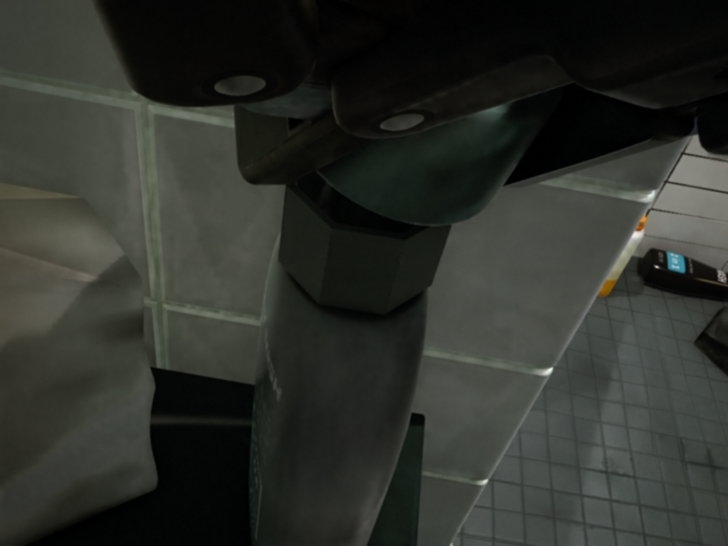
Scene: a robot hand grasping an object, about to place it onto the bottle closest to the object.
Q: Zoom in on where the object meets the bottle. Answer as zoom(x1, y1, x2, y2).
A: zoom(160, 10, 500, 350)
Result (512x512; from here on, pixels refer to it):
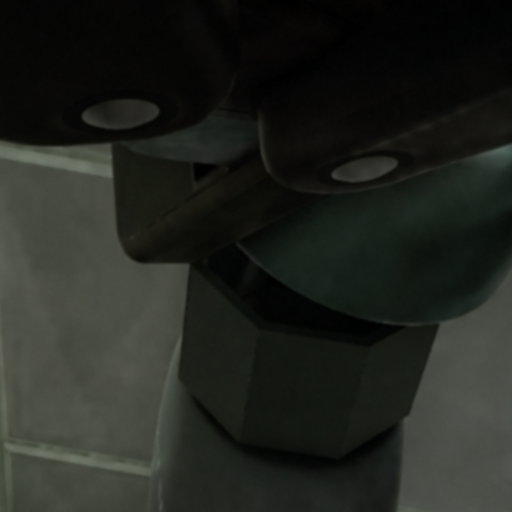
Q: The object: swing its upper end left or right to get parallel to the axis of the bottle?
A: Left
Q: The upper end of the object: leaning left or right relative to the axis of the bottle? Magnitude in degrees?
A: Right, 12 deg
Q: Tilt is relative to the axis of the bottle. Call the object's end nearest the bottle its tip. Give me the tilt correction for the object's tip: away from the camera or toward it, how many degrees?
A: Away from the camera, 2°
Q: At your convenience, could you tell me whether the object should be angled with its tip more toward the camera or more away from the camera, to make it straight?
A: Away
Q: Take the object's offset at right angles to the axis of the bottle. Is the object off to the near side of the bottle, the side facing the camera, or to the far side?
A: near
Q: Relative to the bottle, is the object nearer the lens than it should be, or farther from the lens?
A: Nearer
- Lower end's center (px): (349, 205)
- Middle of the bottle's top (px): (320, 249)
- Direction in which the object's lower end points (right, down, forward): [-0.35, 0.63, 0.70]
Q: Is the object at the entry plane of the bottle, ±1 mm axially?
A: No
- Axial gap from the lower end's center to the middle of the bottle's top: 0.011 m
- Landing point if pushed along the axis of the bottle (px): (332, 282)
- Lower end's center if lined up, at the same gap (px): (336, 171)
